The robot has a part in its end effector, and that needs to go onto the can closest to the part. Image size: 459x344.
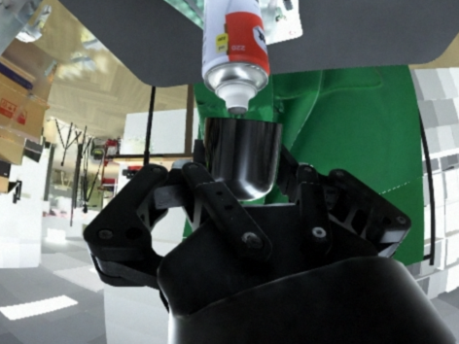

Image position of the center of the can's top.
[237, 110]
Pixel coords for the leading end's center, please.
[244, 121]
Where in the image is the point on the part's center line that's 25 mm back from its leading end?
[240, 157]
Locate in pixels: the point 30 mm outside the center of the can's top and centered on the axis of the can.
[238, 151]
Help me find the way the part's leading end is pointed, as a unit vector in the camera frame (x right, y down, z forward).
[0.10, -0.99, 0.05]
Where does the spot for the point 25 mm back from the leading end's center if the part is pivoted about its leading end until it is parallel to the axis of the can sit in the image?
[245, 157]
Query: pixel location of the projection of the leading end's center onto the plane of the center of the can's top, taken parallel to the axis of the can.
[243, 106]
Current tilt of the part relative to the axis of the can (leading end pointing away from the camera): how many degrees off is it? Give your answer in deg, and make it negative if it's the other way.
-17
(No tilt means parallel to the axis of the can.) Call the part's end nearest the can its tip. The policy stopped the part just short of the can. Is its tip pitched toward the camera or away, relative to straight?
Its tip is pitched toward the camera.
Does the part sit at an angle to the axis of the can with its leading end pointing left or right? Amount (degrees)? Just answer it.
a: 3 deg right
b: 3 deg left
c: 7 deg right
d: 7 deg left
c
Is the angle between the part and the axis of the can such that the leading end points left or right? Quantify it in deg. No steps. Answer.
7 deg right
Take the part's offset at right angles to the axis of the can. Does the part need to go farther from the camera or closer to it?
Farther from the camera, by 6.8 mm.
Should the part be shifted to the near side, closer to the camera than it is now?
No
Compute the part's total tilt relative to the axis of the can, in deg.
19
